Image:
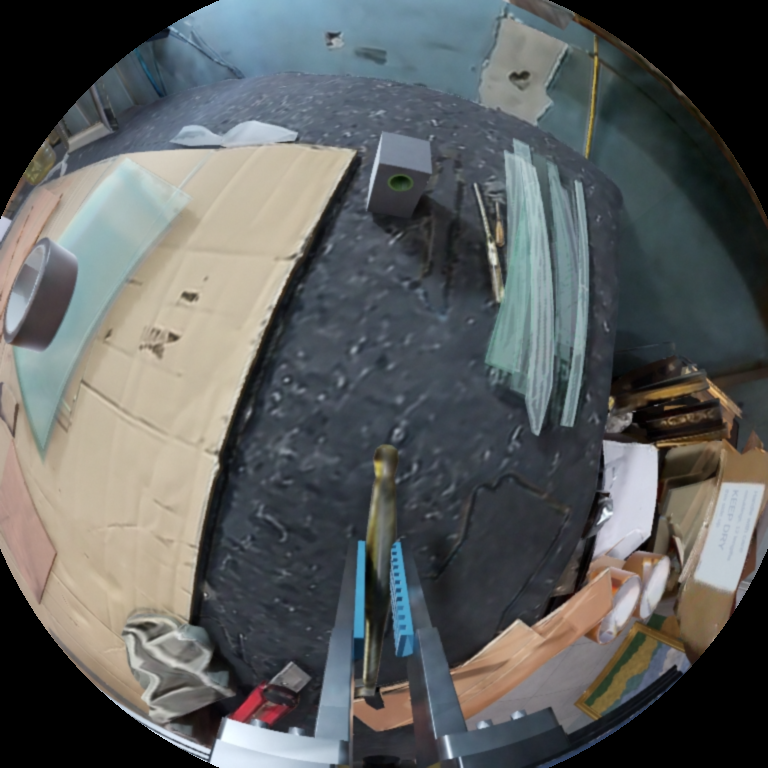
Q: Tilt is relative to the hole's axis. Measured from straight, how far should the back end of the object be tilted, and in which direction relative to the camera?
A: 10°, away from the camera

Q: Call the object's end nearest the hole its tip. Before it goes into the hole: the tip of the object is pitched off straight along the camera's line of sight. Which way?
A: Away from the lens
